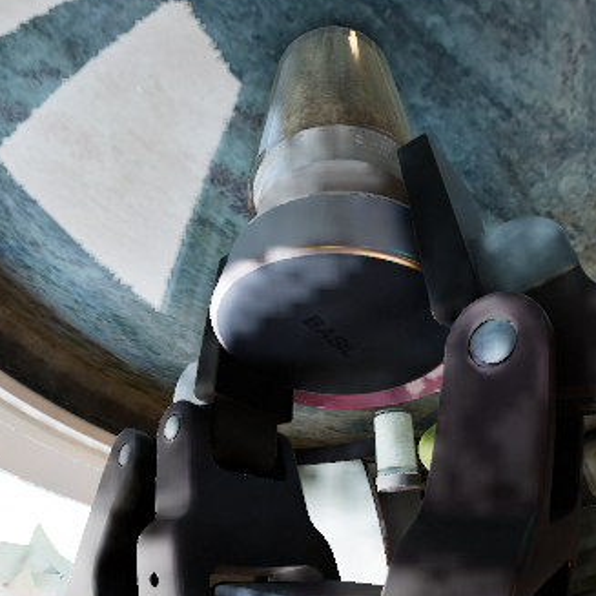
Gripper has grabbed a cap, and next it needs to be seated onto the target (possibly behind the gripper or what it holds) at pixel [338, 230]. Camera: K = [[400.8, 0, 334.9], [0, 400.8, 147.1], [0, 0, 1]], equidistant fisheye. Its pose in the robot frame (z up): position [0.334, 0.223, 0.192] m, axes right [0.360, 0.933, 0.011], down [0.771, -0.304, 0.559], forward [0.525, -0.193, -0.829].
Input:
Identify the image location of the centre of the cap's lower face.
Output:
[342, 282]
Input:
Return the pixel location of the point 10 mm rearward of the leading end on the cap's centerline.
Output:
[341, 322]
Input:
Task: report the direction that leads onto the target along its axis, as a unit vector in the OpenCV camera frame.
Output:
[-0.01, -0.56, 0.83]
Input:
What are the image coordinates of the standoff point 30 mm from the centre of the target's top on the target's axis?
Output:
[341, 352]
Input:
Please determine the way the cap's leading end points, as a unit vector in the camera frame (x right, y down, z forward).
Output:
[0.03, -0.47, 0.88]
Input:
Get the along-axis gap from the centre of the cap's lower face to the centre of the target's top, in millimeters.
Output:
14.3 mm
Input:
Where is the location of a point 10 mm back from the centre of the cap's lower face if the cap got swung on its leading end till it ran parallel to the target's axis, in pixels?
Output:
[343, 325]
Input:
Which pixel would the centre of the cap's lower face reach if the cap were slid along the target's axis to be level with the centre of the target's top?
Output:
[340, 230]
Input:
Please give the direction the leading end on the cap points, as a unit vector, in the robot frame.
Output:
[0.11, 0.00, -0.99]
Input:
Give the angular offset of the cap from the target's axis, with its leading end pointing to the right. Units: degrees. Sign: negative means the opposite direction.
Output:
2
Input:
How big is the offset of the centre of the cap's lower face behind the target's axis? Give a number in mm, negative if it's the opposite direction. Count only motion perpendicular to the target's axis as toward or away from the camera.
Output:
0.3
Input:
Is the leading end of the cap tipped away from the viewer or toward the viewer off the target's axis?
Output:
Away
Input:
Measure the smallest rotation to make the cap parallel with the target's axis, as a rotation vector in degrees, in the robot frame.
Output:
[0, 6, 0]
